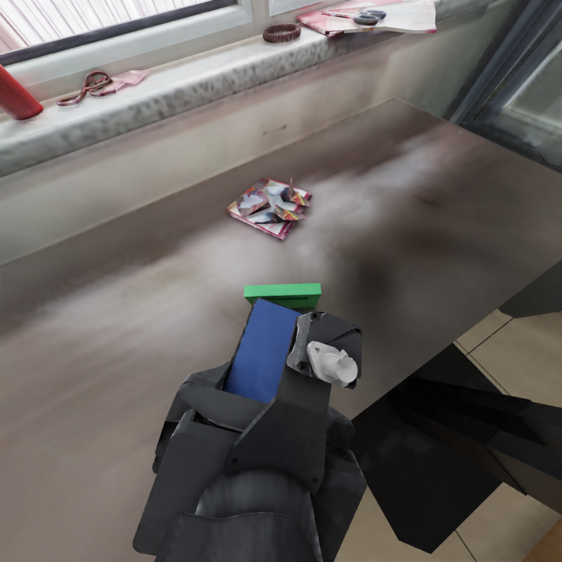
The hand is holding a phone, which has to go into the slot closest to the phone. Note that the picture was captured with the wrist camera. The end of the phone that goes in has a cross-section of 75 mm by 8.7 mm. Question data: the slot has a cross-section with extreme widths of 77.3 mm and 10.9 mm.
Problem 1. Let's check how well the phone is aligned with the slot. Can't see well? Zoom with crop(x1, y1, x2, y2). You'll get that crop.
crop(180, 250, 360, 430)
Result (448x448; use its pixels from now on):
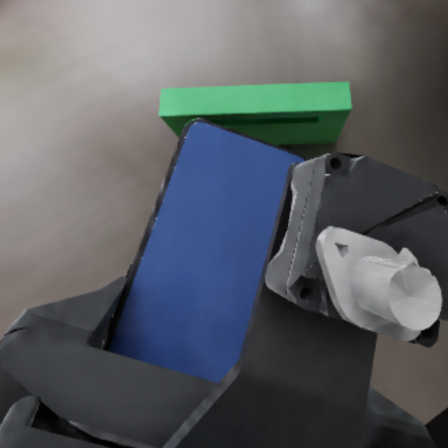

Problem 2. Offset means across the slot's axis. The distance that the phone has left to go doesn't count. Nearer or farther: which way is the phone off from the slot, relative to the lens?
Nearer

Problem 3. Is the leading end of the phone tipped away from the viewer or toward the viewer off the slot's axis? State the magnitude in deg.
away, 10°

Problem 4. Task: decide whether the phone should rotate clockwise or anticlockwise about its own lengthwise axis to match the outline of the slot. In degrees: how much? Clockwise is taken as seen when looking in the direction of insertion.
anticlockwise, 19°

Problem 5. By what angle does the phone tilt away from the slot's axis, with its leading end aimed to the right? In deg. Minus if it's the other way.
+14
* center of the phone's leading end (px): [251, 137]
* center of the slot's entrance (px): [256, 121]
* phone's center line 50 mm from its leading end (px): [227, 227]
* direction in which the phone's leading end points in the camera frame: [0.24, -0.81, 0.54]
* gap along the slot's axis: 11.8 mm
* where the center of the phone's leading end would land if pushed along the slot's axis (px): [251, 117]
